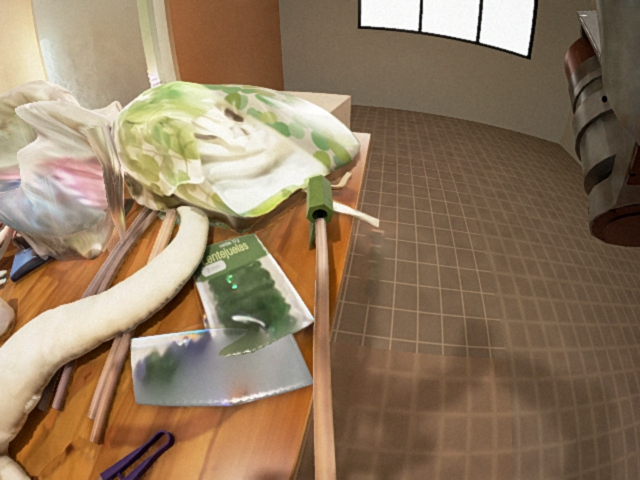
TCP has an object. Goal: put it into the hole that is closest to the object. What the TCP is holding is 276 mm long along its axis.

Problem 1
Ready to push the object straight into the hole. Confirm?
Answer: Not yet. Tilt the object's rear end 6° away from the camera, pivoting on its leading end. Move the object 2.9 mm towards the camera. Then guide it straight in.
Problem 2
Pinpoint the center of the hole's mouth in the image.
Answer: [319, 215]
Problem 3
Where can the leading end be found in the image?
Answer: [320, 221]
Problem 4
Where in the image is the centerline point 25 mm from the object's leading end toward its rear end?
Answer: [320, 238]
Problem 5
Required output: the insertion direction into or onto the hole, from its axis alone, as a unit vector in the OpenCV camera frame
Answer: [-0.03, -0.68, 0.74]
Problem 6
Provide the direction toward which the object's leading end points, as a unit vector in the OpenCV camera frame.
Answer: [-0.02, -0.59, 0.81]
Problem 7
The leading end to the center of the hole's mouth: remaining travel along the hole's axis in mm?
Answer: 6.1 mm
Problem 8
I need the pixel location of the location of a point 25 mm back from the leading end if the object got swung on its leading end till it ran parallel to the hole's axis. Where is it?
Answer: [321, 240]
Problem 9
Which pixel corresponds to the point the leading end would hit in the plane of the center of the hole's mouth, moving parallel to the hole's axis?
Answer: [320, 217]
